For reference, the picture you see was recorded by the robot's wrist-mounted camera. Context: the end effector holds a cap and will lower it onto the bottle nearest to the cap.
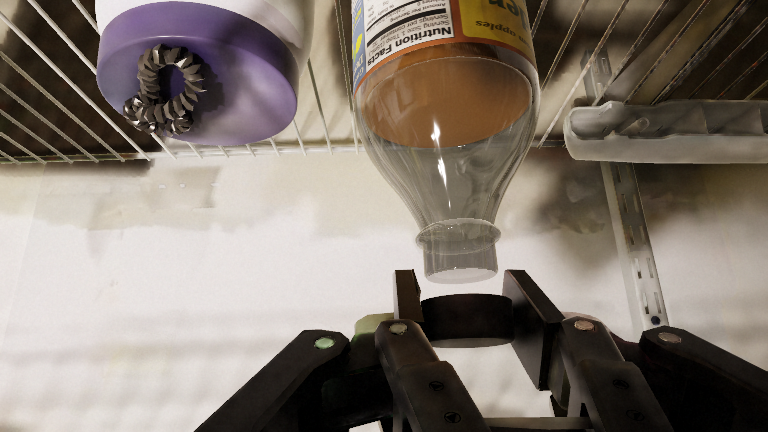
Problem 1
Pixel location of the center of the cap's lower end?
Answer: (464, 303)
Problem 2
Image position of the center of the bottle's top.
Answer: (460, 277)
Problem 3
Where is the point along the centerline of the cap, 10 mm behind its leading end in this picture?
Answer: (466, 334)
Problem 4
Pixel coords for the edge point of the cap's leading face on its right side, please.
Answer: (511, 300)
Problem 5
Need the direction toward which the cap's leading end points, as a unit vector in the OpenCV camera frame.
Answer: [-0.01, -0.93, 0.36]
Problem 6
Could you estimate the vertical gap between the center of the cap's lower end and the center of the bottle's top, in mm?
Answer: 9.2 mm
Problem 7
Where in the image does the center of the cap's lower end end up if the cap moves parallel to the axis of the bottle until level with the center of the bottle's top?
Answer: (461, 275)
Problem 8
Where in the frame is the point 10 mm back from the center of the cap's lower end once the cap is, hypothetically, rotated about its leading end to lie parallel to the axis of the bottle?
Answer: (466, 334)
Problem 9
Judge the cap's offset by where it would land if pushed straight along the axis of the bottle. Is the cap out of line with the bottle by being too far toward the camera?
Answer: Yes
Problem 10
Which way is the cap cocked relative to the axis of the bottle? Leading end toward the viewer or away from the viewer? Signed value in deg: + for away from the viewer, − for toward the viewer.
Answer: 1
